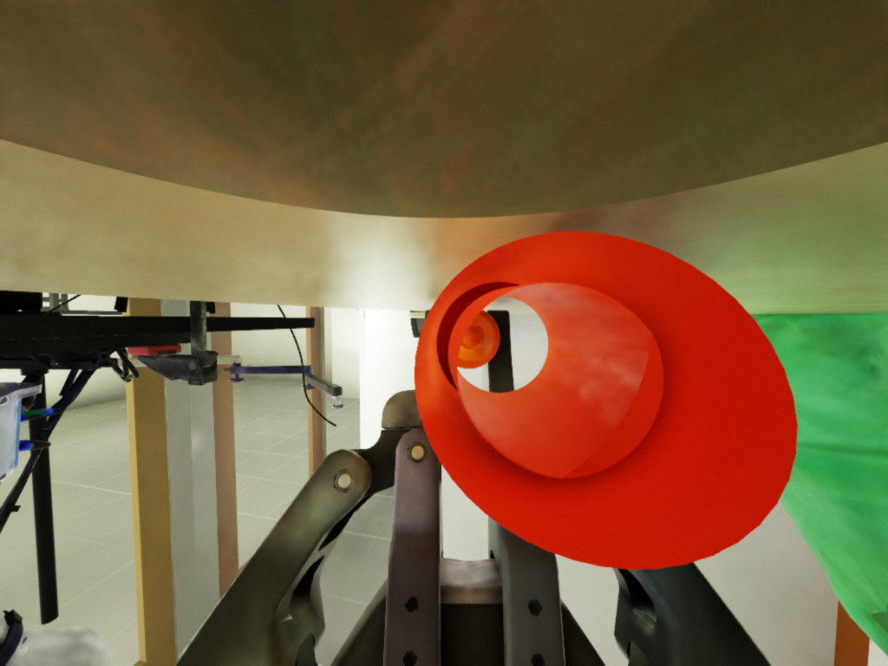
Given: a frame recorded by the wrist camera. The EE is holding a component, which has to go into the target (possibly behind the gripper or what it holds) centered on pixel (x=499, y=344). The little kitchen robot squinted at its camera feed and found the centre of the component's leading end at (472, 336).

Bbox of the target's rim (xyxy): [451, 297, 547, 391]
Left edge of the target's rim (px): (450, 344)
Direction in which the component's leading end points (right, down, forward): [-0.03, -0.03, -1.00]
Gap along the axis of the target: 25.0 mm
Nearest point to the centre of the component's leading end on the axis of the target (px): (482, 335)
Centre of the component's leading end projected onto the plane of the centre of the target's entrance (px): (482, 345)

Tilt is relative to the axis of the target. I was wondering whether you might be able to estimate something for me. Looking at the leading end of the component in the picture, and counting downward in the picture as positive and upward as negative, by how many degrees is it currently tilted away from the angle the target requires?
-4°

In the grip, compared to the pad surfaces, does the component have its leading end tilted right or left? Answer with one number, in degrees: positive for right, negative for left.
-1

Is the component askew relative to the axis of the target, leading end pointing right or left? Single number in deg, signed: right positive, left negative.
1

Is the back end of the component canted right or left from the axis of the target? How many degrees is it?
Left, 1 degree
